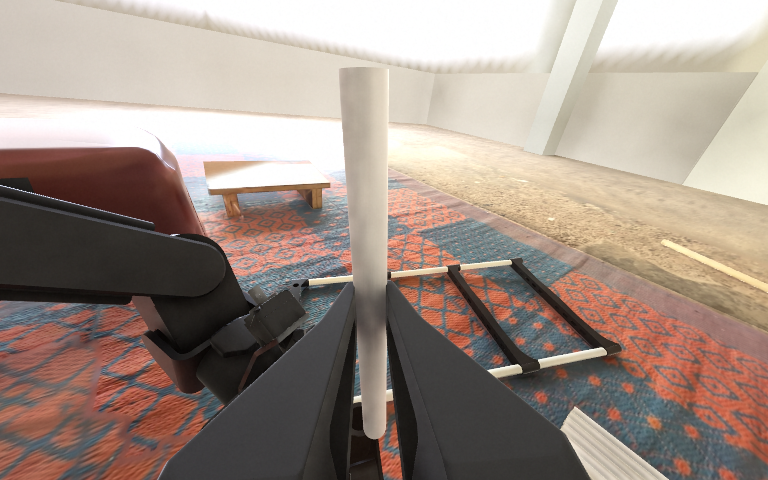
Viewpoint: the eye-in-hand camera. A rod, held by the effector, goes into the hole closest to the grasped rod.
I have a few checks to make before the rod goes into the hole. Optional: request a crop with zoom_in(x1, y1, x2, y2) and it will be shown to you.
zoom_in(330, 360, 430, 460)
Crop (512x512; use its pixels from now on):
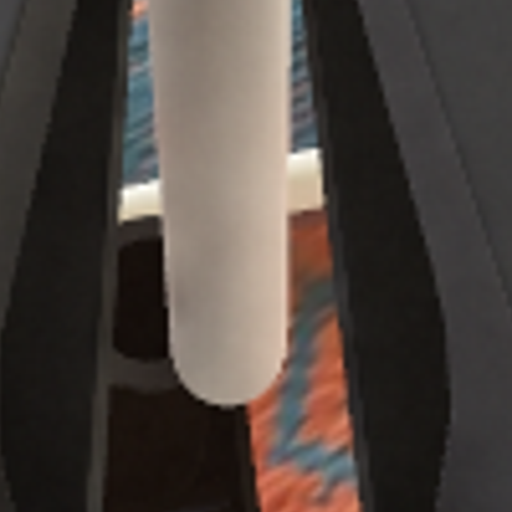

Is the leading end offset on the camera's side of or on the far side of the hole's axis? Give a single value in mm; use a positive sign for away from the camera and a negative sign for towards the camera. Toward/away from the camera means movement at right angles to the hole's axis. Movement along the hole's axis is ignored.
-4

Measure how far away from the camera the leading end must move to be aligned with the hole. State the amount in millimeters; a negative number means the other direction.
4

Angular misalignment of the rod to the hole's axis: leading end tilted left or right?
Right

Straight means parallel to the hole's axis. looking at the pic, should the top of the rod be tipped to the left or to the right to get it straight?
right

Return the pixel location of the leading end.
x=229, y=339

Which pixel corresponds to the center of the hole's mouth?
x=149, y=297

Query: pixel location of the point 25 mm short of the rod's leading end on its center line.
x=225, y=213

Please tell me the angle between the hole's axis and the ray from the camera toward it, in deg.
26

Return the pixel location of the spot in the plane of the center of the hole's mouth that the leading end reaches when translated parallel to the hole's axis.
x=226, y=352
